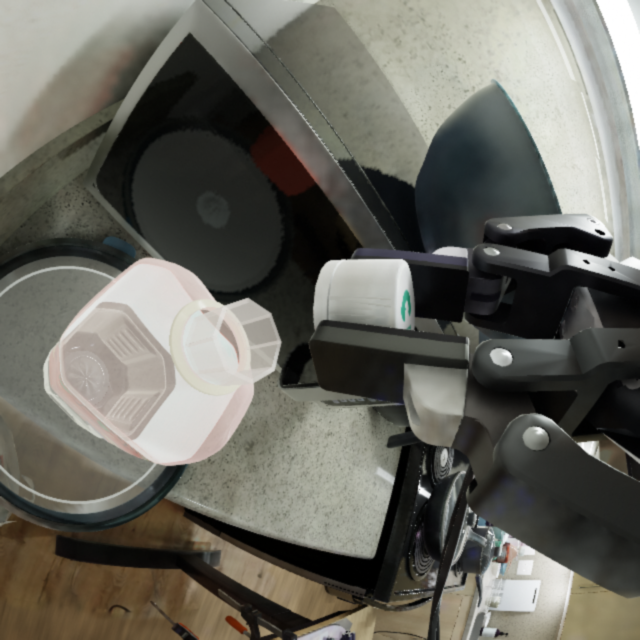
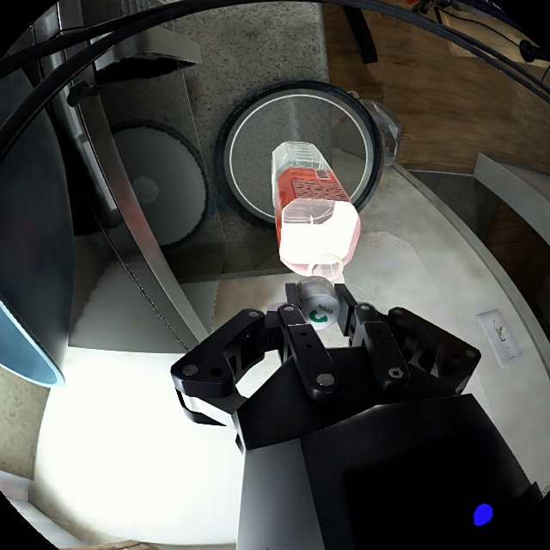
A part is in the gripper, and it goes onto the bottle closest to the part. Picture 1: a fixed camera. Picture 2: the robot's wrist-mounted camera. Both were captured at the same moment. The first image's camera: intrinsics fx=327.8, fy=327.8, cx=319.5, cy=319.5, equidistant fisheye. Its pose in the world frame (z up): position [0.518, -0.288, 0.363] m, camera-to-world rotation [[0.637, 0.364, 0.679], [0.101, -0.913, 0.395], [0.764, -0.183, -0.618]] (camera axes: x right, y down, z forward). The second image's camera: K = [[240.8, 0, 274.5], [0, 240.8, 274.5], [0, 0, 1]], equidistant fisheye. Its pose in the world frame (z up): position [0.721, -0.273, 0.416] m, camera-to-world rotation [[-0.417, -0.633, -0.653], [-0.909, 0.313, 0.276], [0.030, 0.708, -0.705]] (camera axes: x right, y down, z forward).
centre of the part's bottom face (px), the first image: (333, 313)
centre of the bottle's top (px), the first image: (249, 340)
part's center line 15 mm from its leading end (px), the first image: (381, 313)
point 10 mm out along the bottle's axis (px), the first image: (272, 334)
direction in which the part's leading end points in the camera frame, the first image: [-0.89, -0.01, 0.45]
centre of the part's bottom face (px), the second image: (313, 294)
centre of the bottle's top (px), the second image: (330, 286)
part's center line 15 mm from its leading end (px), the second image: (316, 306)
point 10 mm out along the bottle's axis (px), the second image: (333, 295)
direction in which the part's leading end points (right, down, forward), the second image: [0.00, -0.48, 0.88]
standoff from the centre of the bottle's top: 0.0163 m
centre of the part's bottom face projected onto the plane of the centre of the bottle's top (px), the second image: (310, 278)
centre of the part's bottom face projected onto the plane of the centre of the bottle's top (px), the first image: (295, 322)

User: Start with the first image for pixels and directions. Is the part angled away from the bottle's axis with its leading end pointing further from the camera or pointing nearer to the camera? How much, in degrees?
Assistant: 11 degrees nearer

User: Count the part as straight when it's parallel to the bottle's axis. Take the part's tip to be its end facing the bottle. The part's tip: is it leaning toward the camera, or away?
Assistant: toward

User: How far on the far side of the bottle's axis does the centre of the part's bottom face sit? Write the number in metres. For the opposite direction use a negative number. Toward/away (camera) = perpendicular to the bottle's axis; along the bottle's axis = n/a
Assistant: 0.0210

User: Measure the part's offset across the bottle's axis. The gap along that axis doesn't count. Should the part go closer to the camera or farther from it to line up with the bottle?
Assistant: Closer

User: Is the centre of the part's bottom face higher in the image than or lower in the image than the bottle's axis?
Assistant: higher

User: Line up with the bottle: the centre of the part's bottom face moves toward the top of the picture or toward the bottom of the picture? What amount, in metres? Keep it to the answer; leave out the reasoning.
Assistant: 0.0020 m down

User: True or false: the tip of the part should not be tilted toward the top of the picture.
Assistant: True

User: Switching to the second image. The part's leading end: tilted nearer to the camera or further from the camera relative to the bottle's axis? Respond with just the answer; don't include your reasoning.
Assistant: further

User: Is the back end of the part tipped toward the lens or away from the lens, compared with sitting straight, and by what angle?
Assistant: Toward the lens, 16°

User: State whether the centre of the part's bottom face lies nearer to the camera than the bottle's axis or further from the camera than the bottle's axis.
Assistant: nearer

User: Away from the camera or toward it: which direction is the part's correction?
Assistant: Away from the camera.
